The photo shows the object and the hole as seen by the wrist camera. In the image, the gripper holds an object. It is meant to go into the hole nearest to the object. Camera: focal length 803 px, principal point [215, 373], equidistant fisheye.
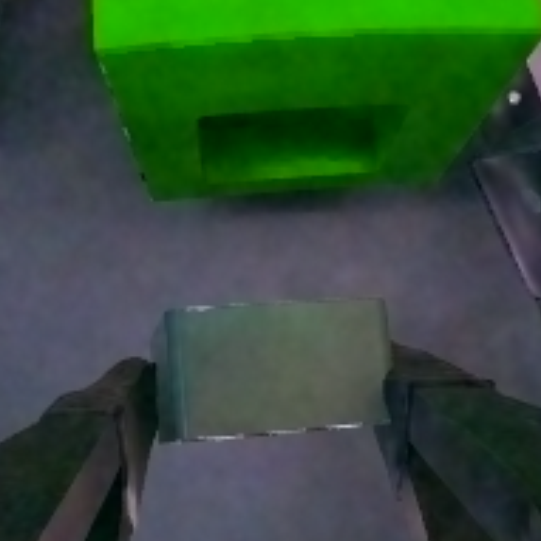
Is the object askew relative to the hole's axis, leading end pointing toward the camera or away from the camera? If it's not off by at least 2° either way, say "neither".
neither
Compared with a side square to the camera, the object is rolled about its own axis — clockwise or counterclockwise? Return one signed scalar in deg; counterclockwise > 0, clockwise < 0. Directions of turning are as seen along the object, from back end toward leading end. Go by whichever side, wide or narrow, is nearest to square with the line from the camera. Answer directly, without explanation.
-12.7
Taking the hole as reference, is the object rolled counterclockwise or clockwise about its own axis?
clockwise
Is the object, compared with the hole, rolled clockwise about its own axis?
yes
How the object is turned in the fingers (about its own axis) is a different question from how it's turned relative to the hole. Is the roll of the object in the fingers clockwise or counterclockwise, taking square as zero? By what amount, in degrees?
9.9° clockwise
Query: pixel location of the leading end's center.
[257, 318]
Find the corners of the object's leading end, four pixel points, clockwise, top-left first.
[165, 307], [389, 294], [326, 327], [148, 340]
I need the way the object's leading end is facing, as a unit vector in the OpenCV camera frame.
[-0.09, -0.99, 0.08]
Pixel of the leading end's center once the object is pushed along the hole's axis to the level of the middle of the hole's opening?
[241, 146]
